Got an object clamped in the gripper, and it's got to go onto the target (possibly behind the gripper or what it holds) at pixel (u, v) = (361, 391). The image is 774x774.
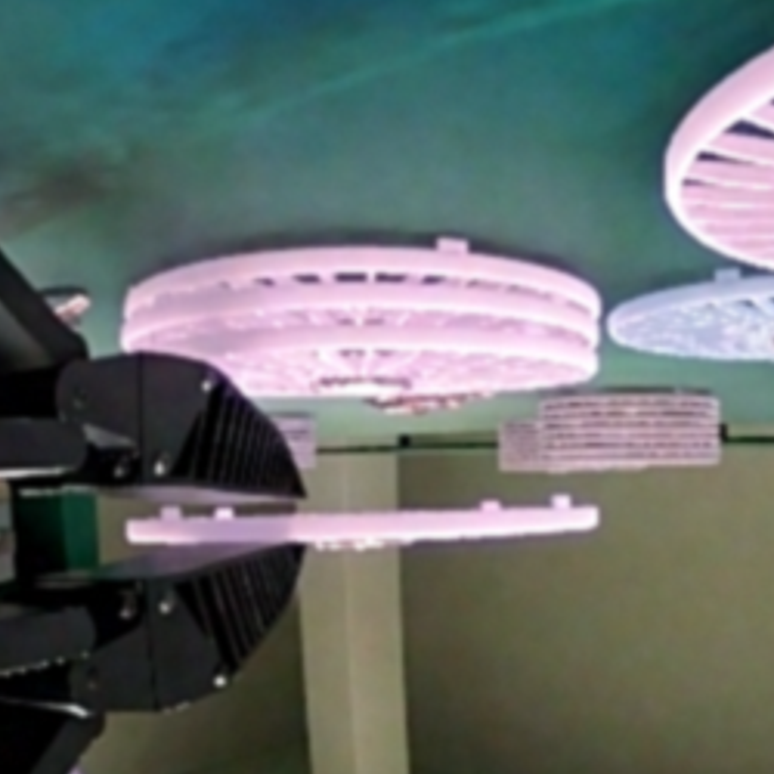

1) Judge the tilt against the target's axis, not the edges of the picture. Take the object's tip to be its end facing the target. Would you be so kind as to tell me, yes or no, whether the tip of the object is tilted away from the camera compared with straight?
Yes

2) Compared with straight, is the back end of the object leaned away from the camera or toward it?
Toward the camera

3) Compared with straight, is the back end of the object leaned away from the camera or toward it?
Toward the camera
